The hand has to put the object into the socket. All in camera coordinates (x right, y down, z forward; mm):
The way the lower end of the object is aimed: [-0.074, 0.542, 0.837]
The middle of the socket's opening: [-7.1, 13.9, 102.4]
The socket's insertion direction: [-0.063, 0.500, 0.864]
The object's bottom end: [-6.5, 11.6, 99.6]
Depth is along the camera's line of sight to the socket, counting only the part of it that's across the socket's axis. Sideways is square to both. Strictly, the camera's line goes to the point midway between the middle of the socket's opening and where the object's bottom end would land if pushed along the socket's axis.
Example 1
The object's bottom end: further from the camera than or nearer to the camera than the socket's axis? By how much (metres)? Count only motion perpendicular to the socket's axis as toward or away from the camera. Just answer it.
0.001 m further

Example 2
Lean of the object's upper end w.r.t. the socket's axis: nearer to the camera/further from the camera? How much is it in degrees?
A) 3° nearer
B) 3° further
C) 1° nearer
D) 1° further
B

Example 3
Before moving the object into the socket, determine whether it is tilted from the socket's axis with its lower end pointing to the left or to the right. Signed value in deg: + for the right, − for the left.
-1

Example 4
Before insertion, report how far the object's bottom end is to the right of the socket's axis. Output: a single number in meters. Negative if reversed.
0.000
